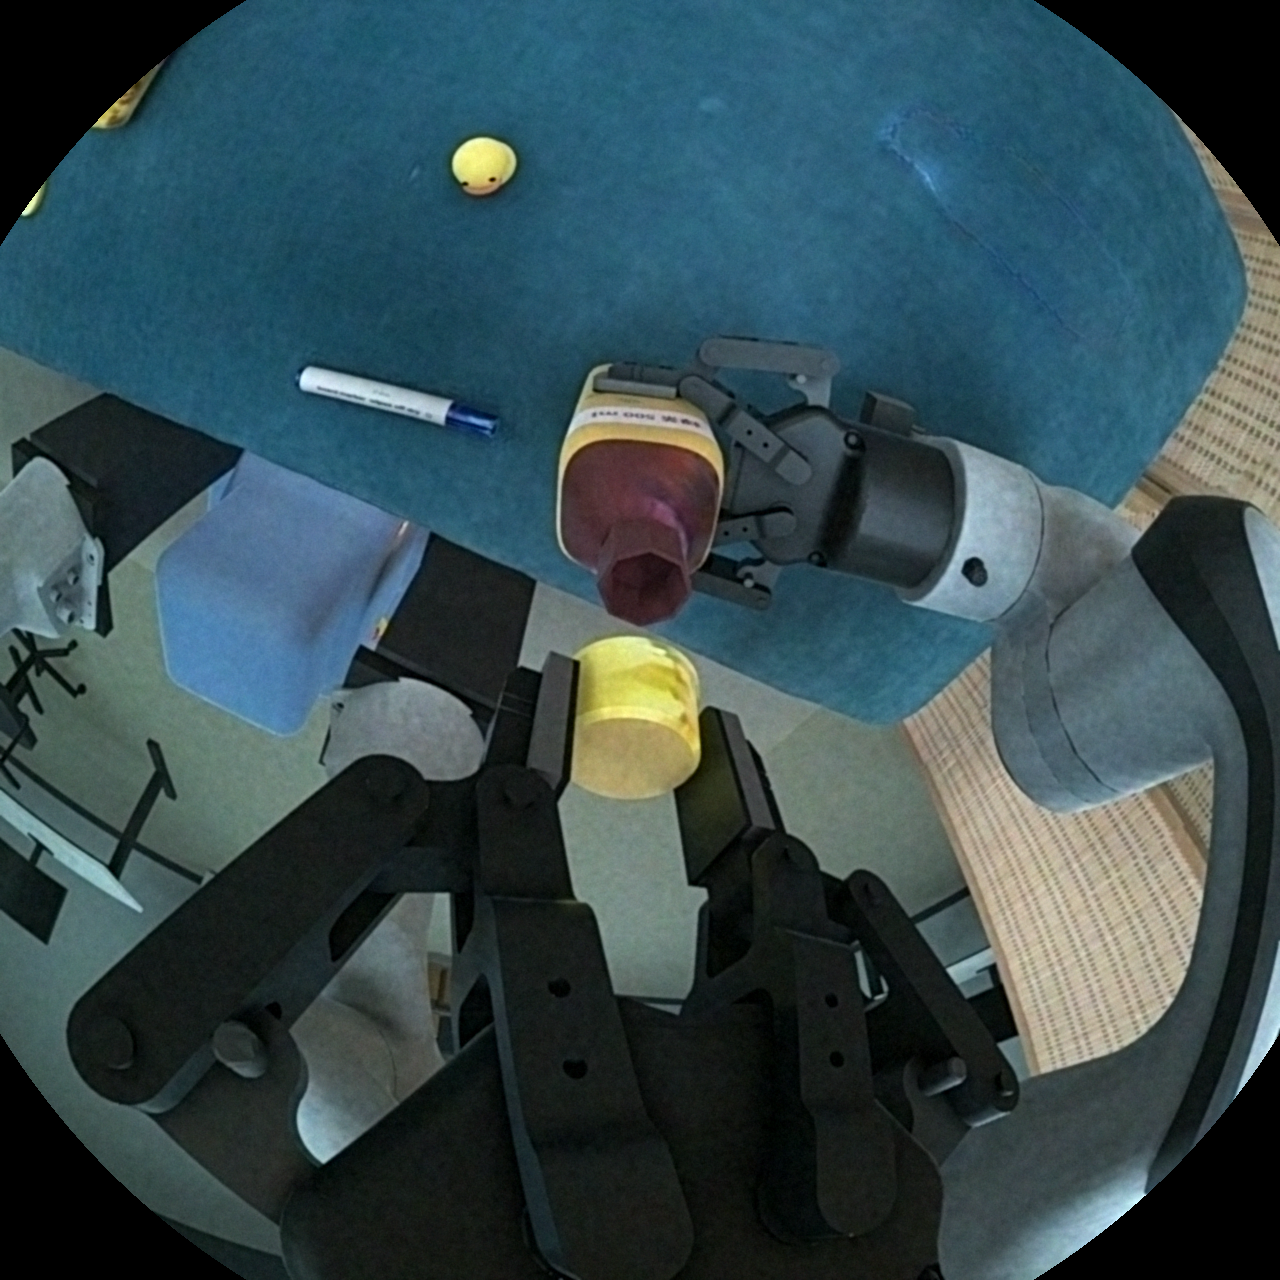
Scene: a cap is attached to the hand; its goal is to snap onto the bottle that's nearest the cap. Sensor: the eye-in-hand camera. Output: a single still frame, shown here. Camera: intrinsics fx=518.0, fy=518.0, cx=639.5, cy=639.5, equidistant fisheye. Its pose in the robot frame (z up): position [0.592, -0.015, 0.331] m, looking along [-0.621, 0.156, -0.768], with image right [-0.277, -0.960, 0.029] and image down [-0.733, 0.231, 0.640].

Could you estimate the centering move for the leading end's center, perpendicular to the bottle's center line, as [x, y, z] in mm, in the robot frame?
[3.4, -6.1, 0.0]

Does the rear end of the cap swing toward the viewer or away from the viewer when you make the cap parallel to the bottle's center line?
away

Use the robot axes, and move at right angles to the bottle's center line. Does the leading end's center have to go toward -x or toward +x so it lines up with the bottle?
+x

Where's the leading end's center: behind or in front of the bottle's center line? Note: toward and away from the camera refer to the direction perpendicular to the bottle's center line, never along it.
behind

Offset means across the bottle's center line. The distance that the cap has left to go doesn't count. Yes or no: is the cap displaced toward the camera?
No

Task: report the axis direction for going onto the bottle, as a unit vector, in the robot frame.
[0.00, 0.00, -1.00]

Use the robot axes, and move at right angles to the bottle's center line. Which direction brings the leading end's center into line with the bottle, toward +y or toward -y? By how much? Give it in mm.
-y, 6.1 mm

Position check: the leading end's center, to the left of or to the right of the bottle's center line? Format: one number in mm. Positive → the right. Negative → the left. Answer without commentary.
-5.0
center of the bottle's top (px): (645, 589)
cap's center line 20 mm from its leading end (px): (628, 753)
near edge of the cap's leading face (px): (626, 633)
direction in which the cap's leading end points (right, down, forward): [0.00, -0.61, 0.79]
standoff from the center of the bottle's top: 34.9 mm
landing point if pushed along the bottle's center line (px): (628, 603)
